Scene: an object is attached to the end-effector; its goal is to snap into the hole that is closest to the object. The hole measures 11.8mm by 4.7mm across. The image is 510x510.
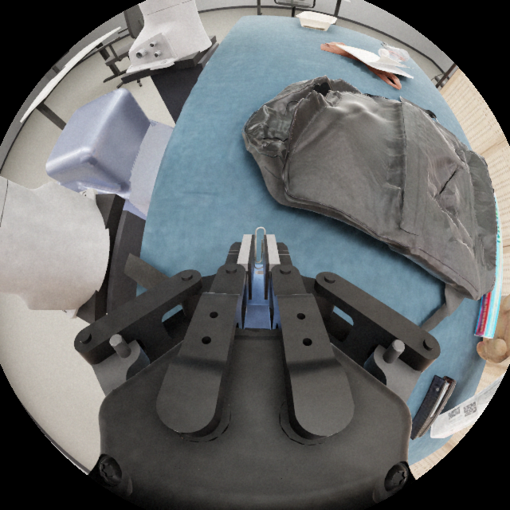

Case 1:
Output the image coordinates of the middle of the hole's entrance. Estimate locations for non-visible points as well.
[264, 272]
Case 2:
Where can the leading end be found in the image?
[259, 269]
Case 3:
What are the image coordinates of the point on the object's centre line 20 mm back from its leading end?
[259, 241]
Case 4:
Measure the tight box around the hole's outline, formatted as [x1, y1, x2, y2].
[256, 270, 272, 274]
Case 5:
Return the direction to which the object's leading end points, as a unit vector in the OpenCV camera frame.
[-0.01, 0.90, 0.43]
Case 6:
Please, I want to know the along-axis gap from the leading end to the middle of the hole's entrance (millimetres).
10
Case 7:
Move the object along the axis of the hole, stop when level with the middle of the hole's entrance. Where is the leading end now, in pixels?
[258, 281]
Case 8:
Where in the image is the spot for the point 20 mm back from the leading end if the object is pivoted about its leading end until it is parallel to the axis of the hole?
[259, 242]
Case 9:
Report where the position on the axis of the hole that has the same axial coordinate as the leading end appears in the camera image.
[264, 261]
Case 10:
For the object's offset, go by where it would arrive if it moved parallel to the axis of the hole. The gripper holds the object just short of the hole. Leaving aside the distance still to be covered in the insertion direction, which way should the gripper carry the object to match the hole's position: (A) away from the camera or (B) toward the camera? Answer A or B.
A
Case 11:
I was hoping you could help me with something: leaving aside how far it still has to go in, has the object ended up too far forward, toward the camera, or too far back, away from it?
forward
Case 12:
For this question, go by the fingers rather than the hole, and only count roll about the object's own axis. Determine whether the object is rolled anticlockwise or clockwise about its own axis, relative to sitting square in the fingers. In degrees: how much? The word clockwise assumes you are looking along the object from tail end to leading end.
Unclear from this view: probably between 18 deg clockwise and 22 deg anticlockwise. A closer look or another angle would help.
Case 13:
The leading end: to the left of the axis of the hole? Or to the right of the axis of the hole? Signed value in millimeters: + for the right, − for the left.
-4
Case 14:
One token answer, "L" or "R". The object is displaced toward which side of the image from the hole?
L
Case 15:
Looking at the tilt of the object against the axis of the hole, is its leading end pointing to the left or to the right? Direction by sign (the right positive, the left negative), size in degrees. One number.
0
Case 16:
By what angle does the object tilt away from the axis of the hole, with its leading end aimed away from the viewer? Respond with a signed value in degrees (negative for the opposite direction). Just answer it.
-1
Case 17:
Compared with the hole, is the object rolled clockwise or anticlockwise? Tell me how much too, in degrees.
Can't tell exactly from this view: somewhere between 9 deg clockwise and 31 deg anticlockwise. A closer look or another angle would help.
